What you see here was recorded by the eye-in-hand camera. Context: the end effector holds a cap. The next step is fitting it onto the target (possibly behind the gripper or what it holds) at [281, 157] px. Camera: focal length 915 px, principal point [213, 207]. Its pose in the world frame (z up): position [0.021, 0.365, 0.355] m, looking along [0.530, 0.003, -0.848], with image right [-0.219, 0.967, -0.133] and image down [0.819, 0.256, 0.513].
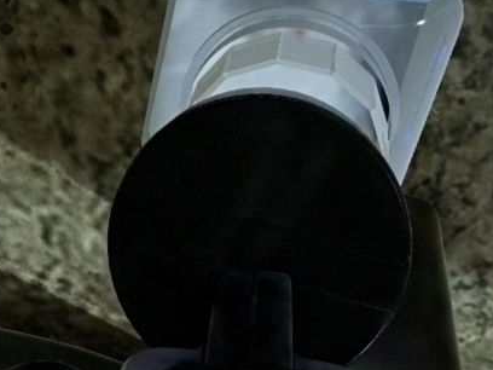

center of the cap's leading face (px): [260, 225]
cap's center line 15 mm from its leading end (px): [257, 242]
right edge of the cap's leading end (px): [397, 247]
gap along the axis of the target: 34 mm
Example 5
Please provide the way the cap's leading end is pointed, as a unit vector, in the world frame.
[0.35, 0.03, -0.94]
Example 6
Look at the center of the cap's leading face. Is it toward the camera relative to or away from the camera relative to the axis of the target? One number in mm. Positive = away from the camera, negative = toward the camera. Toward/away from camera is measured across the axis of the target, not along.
-2
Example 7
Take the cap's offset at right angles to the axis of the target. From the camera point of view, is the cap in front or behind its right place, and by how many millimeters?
In front, 2 mm
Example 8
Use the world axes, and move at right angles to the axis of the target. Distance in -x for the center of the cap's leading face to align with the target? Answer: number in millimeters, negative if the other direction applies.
-2
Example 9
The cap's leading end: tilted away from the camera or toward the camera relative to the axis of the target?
away
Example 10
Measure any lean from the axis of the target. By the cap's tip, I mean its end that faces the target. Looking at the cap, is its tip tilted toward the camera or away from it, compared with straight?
away
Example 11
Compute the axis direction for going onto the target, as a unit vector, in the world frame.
[0.00, 0.00, -1.00]
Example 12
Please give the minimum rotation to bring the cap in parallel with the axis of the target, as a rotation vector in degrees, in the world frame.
[-2, 20, 0]
